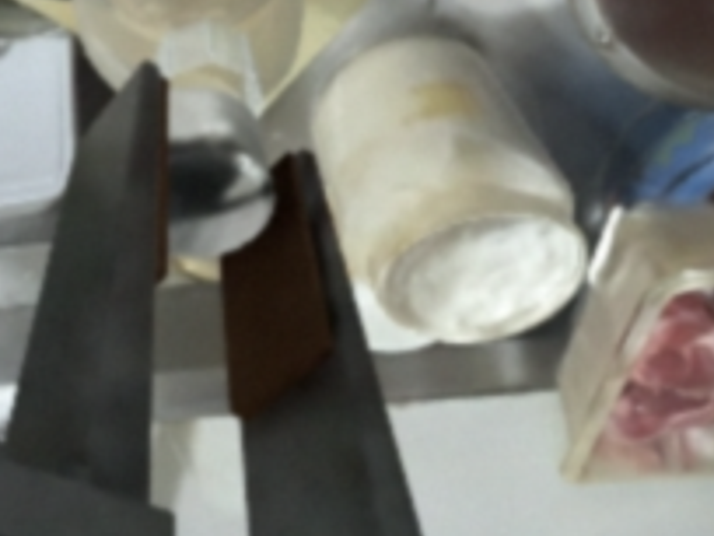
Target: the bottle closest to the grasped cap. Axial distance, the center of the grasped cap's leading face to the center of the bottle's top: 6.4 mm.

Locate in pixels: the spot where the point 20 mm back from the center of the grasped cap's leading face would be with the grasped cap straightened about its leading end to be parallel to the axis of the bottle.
(194, 212)
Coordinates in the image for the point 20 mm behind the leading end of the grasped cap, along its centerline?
(196, 211)
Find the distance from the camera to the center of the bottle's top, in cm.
15.2 cm
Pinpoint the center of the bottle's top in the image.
(207, 106)
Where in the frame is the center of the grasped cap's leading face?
(191, 145)
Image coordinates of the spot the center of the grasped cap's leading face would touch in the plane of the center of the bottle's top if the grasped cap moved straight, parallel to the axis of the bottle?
(190, 126)
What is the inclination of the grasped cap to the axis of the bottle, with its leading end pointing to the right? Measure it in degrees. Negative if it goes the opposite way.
-1
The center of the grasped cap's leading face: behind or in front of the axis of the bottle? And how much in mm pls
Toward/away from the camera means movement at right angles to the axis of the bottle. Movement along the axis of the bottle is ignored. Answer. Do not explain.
behind, 5.2 mm
